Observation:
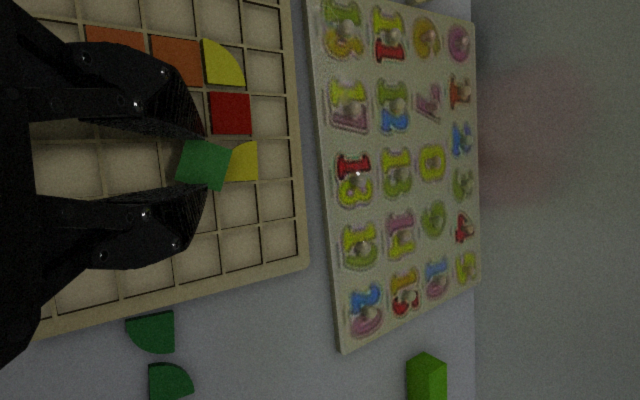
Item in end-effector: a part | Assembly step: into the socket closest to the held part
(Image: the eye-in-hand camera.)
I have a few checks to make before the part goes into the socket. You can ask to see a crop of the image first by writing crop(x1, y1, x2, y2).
crop(140, 120, 250, 230)
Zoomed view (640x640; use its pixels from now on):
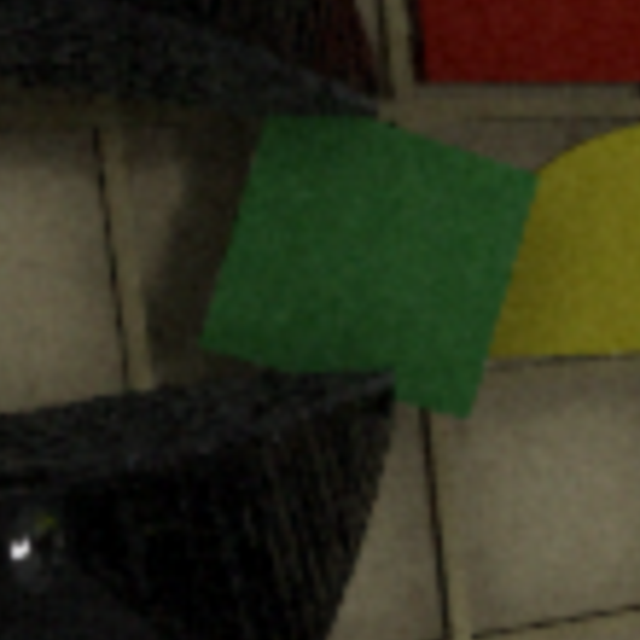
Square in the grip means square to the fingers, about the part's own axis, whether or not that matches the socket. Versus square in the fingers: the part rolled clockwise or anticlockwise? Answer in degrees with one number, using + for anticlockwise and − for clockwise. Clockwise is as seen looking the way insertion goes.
-18
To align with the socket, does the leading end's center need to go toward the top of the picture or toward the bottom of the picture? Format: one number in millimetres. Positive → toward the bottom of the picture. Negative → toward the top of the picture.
0
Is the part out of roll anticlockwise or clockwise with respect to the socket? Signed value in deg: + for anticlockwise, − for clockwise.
-21
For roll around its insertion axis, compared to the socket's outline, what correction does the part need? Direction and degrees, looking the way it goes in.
Counterclockwise 21°
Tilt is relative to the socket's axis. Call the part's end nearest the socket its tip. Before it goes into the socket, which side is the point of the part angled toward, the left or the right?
It's angled toward the right.
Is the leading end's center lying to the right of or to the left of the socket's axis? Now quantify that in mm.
right, 6 mm
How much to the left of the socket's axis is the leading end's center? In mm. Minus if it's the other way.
-6
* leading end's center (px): [369, 258]
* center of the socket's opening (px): [279, 257]
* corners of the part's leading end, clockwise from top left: [272, 90], [531, 177], [460, 417], [195, 345]
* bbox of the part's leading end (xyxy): [195, 90, 531, 417]
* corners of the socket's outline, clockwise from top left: [119, 125], [398, 119], [425, 378], [153, 404]
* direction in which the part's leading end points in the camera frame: [-0.44, -0.09, 0.89]
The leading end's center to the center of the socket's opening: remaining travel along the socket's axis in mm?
Unclear when looking along the axis: probably 6 to 29 mm. A side view would settle it.
